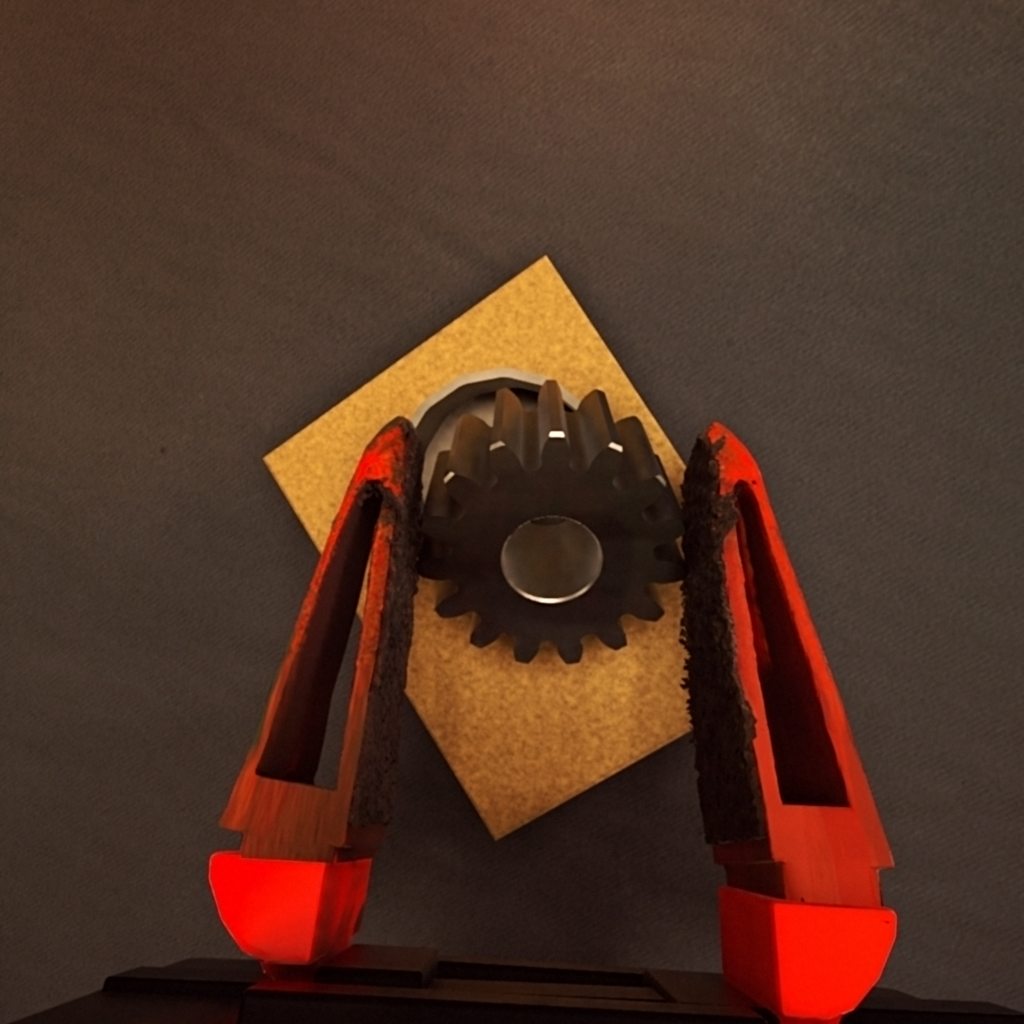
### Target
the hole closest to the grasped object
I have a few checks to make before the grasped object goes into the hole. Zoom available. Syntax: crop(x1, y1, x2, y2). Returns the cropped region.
crop(340, 260, 820, 740)
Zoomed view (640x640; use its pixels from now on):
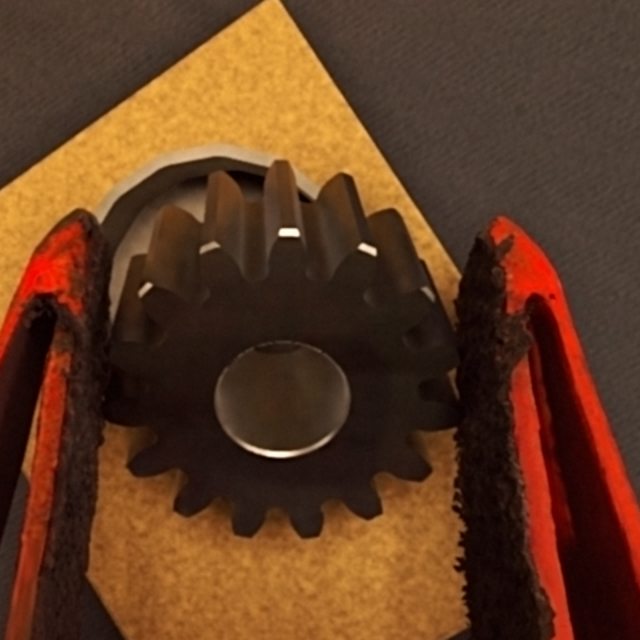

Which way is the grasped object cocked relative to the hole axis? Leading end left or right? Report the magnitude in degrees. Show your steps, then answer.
Leading end at (276, 305)
20 mm back along its center line: (280, 378)
If it were straight, that would be at (254, 304)
The difference has a component of 23.5 px right
At about 8.24 px/mm, that's 23.5 / 8.24 = 2.9 mm
Its back end leans asin(2.9 / 20) = 8° that way, so its leading end points left
Answer: 8 degrees left

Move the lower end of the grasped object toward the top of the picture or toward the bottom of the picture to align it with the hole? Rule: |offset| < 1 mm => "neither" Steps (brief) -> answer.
Leading end at (276, 305), hole at (212, 296)
Gap along the axis ≈ 13.2 mm
Pushed straight in, it lands at (287, 306)
Its miss has a component of 10.0 px toward the bottom of the picture
Scale that way ≈ 6.45 px/mm
Offset = 10.0 / 6.45 = 1.6 mm
Answer: Up

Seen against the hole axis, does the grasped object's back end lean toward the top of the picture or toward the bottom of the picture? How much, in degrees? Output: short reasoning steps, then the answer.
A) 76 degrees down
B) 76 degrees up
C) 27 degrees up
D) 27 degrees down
Leading end at (276, 305)
20 mm back along its center line: (280, 378)
If it were straight, that would be at (254, 304)
The difference has a component of 74.6 px toward the bottom of the picture
At about 8.3 px/mm, that's 74.6 / 8.3 = 9.0 mm
Its back end leans asin(9.0 / 20) = 27° that way, so its leading end points toward the top of the picture
Answer: D

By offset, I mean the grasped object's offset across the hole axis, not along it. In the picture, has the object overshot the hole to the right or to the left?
It has overshot to the right.

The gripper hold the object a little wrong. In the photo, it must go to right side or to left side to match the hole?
Left side

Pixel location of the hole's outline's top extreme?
(212, 155)

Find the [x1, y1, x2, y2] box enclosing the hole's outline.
[80, 157, 351, 435]

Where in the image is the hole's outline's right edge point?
(353, 295)

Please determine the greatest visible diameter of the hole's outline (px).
277

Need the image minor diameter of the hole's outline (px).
270

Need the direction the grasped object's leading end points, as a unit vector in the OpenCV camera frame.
[0.02, -0.47, 0.88]
